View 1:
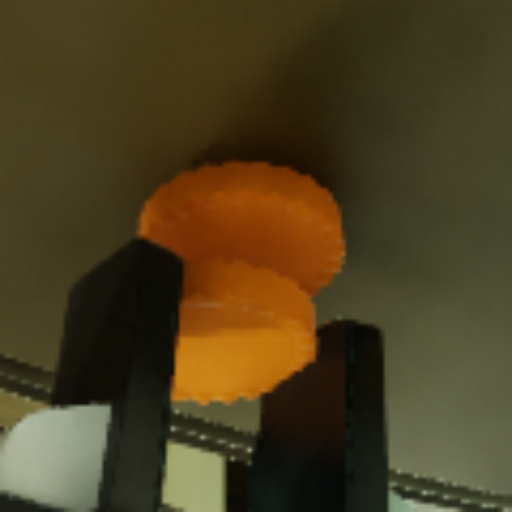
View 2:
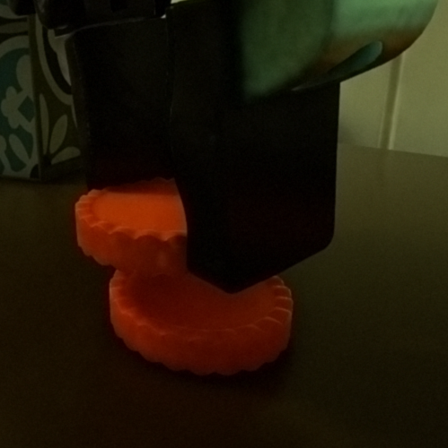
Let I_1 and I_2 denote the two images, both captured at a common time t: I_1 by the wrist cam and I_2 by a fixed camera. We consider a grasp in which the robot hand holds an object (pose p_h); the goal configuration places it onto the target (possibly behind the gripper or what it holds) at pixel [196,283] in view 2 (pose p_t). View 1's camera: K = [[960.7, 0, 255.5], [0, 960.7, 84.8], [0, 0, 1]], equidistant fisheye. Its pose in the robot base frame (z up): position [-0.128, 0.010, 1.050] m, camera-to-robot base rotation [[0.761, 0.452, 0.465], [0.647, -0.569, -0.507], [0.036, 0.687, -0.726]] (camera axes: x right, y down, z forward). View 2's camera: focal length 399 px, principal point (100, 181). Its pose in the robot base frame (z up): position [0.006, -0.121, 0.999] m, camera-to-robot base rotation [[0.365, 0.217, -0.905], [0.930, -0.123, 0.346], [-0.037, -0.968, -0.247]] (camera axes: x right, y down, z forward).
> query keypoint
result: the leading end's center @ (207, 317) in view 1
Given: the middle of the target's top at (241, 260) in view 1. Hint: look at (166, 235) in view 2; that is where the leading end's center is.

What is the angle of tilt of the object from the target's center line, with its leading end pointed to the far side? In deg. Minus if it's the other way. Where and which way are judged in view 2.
1

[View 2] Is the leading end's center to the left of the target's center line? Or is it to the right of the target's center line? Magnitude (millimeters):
6 mm left

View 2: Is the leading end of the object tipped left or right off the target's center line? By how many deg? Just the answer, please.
1° right

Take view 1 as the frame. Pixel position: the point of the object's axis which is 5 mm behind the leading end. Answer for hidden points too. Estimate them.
(207, 346)

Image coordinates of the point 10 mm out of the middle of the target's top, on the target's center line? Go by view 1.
(243, 314)

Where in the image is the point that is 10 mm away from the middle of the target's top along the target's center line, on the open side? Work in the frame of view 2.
(197, 232)

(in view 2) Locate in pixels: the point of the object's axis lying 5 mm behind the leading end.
(165, 209)

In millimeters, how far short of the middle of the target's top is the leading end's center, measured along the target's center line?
9 mm

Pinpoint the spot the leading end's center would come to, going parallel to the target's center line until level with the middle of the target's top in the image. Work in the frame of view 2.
(165, 281)

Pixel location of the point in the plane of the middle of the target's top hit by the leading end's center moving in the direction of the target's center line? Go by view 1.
(207, 267)

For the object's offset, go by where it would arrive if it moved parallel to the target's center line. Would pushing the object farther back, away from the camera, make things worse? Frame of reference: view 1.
Yes

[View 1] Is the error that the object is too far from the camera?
Yes
